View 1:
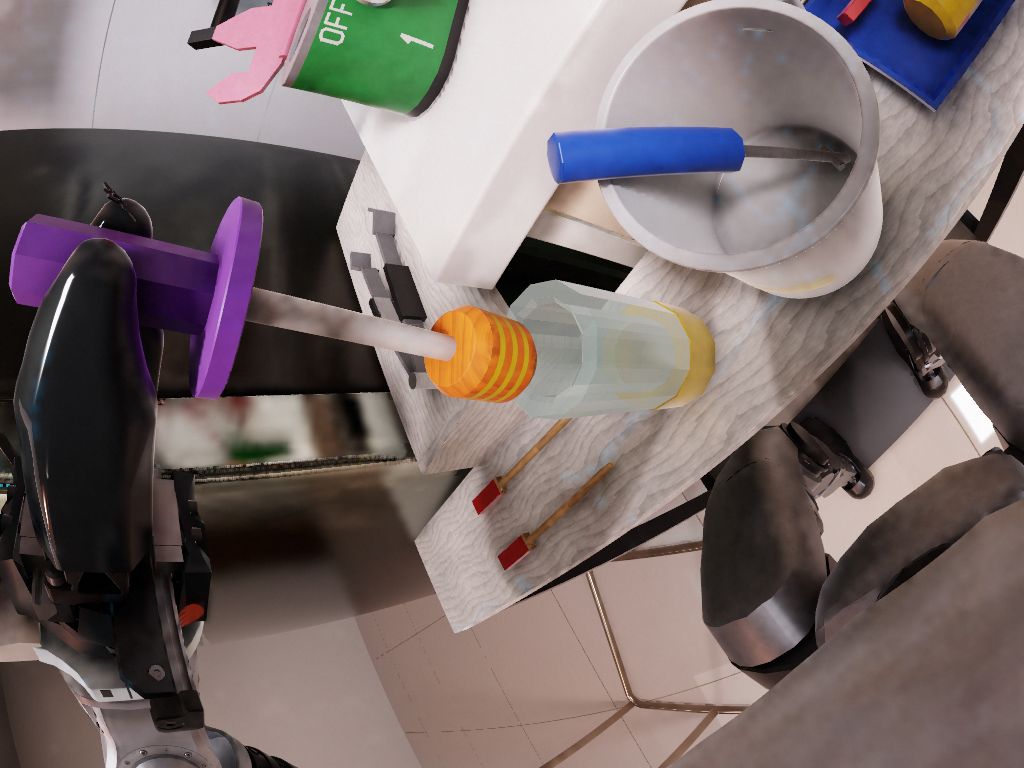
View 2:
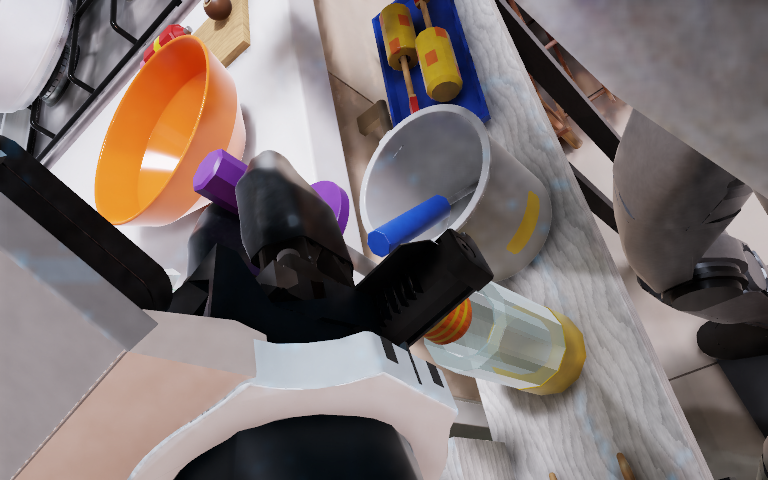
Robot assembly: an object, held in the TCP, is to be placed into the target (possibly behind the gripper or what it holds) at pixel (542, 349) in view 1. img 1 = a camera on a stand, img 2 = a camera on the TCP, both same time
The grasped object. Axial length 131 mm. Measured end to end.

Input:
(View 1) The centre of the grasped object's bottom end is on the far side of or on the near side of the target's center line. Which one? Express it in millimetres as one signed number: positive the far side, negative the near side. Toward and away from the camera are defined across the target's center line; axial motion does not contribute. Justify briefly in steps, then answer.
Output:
View 1: leading end at (510, 362), target at (542, 349)
View 2: leading end at (453, 320), target at (462, 322)
Let g be the gap along the axis, d the offset away from view 1's camera, and s the offset downward in view 1
s ≈ 4.6 mm
In view 1 it looks 9.8 mm out along the axis: 0.71 g + 0.7 d - 0.02 s = 9.8
In view 2 it looks 0.7 mm across the axis (down is positive): 1.0 d + 0.07 s = 0.7
Solving: g = 13.6 mm, d = 0.4 mm
So: 0.4
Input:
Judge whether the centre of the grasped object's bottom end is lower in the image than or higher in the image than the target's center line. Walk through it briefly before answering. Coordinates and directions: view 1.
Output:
Leading end at (510, 362), target at (542, 349)
Gap along the axis ≈ 13.5 mm
Pushed straight in, it lands at (541, 363)
Its miss has a component of 13.7 px toward the bottom of the picture
Scale that way ≈ 3.0 px/mm
Offset = 13.7 / 3.0 = 4.6 mm
So: Lower
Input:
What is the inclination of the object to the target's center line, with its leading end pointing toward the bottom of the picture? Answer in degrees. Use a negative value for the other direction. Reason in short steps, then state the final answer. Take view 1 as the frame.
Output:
Leading end at (510, 362)
50 mm back along its center line: (372, 331)
If it were straight, that would be at (358, 361)
The difference has a component of 30.1 px toward the top of the picture
At about 4.11 px/mm, that's 30.1 / 4.11 = 7.3 mm
Its back end leans asin(7.3 / 50) = 8° that way, so its leading end points toward the bottom of the picture
So: 8
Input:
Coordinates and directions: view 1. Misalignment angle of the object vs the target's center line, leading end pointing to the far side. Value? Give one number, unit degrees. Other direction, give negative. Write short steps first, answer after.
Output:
If it were straight, the object would be seen about 50° from end-on
It's seen about 42° from end-on
Its back end leans 50 - 42 = 8° to the near side, so its leading end points to the far side
So: 8
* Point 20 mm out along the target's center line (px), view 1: (495, 347)
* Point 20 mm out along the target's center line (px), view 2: (437, 313)
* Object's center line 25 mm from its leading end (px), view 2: (417, 298)
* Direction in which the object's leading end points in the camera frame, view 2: [0.68, 0.45, 0.58]
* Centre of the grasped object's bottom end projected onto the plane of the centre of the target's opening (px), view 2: (469, 326)
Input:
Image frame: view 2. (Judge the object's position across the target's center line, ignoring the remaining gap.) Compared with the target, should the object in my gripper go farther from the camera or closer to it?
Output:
It should go farther from the camera.
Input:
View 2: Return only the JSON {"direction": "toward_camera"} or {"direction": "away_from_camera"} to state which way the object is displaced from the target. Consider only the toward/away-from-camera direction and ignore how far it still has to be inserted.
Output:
{"direction": "toward_camera"}
